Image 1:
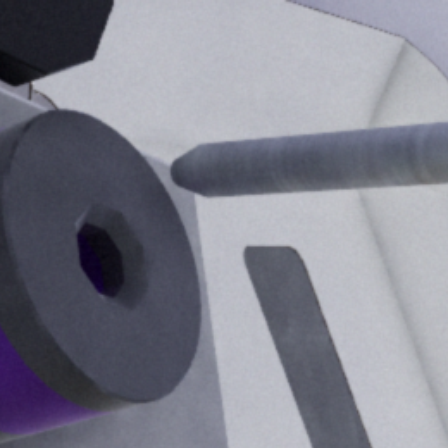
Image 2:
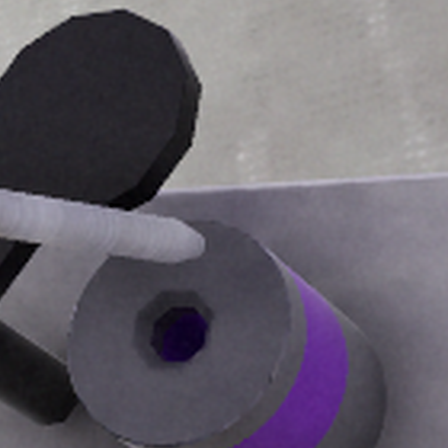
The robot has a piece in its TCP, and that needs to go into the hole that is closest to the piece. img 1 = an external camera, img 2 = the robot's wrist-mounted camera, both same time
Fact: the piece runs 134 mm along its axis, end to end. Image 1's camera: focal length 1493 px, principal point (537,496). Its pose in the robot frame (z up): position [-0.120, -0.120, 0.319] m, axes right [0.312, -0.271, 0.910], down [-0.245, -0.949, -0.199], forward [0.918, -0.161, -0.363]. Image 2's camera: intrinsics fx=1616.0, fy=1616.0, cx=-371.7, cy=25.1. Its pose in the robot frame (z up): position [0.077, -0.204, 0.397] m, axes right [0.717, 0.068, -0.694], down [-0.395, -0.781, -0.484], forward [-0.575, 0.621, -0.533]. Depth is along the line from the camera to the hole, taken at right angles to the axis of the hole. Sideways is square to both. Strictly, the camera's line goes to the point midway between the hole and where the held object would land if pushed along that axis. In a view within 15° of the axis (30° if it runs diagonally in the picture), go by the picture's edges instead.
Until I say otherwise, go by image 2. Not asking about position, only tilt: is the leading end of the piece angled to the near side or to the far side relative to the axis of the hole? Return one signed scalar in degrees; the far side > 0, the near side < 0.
-1
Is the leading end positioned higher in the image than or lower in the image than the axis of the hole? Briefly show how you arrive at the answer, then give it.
Leading end at (197,245), hole at (172,329)
Gap along the axis ≈ 5.3 mm
Pushed straight in, it lands at (220,264)
Its miss has a component of 81.0 px toward the top of the picture
Scale that way ≈ 8.69 px/mm
Offset = 81.0 / 8.69 = 9.3 mm
Answer: Higher
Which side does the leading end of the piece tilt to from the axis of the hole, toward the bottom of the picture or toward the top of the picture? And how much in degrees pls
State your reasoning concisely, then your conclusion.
Leading end at (197,245)
20 mm back along its center line: (63,223)
If it were straight, that would be at (102,168)
The difference has a component of 67.2 px toward the bottom of the picture
At about 9.34 px/mm, that's 67.2 / 9.34 = 7.2 mm
Its tail end leans asin(7.2 / 20) = 21° that way, so its leading end points toward the top of the picture
Answer: 21° up
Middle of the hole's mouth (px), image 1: (112,256)
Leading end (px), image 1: (179,172)
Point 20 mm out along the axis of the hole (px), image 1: (294,198)
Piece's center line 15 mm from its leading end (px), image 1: (291,164)
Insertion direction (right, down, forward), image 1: [-0.91, 0.20, 0.36]
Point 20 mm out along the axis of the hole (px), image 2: (77,258)
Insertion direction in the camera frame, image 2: [0.69, 0.48, 0.53]
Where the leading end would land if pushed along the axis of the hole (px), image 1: (134,187)
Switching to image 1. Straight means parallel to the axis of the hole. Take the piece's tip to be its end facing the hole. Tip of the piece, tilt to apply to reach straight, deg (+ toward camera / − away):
19°
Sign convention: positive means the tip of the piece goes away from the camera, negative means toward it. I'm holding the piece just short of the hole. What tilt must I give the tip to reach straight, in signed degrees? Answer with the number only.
-19
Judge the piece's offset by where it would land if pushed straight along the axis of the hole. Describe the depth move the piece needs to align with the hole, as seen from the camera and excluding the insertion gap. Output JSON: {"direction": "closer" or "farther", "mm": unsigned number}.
{"direction": "closer", "mm": 7.6}
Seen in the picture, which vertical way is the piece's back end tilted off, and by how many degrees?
Down, 10°
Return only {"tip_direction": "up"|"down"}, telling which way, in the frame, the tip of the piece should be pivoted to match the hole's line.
{"tip_direction": "down"}
